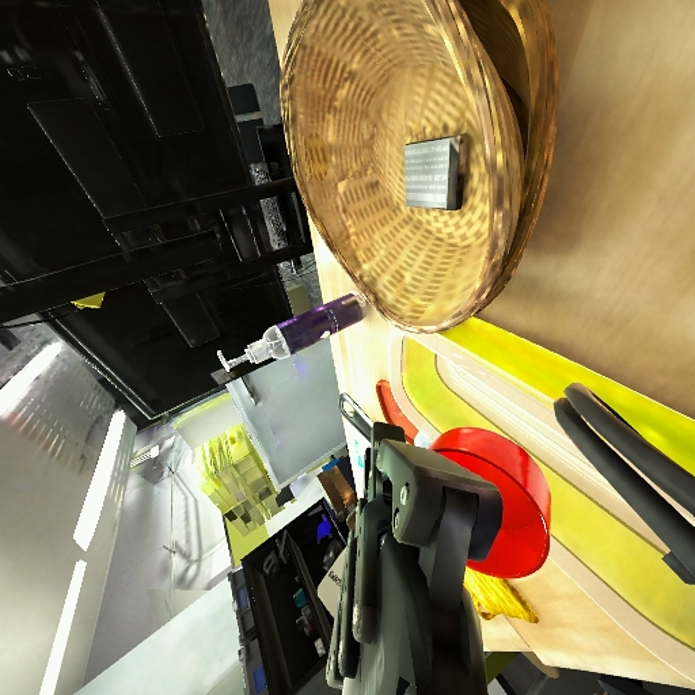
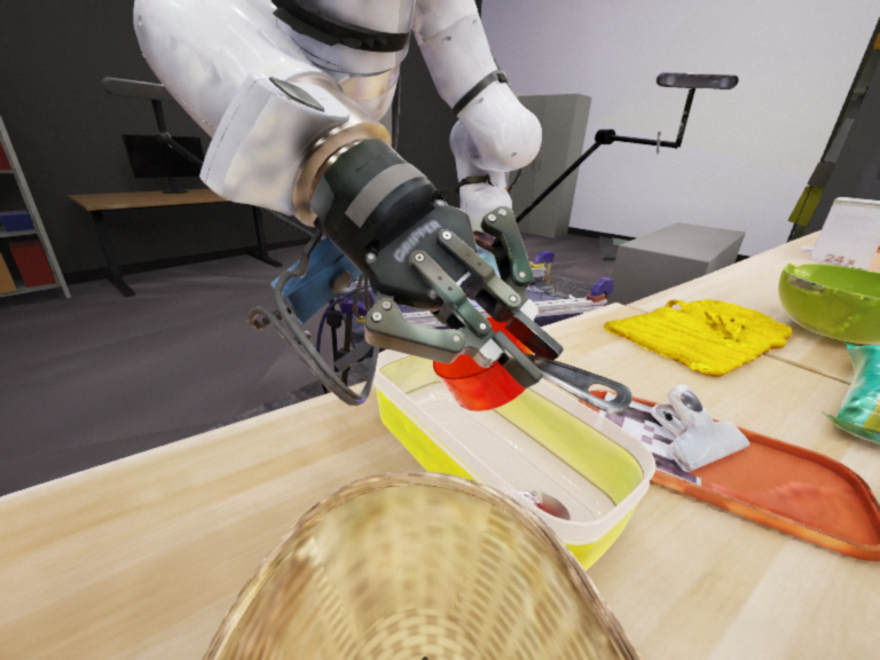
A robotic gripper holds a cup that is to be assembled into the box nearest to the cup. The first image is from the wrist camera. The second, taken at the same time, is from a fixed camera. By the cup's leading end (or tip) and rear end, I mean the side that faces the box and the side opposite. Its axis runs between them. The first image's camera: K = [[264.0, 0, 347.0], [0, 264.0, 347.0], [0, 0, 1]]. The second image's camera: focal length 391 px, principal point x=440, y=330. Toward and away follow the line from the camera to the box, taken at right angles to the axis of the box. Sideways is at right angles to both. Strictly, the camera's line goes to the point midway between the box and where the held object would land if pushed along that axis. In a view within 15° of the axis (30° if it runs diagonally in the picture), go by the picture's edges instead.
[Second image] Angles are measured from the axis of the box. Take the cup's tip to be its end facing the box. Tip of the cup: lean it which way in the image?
Left
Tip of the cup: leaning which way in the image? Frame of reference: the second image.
Right
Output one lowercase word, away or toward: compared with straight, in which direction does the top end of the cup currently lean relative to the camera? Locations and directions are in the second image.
toward
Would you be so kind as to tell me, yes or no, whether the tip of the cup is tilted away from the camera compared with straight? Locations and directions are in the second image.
Yes
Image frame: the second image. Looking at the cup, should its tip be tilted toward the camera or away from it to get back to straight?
toward
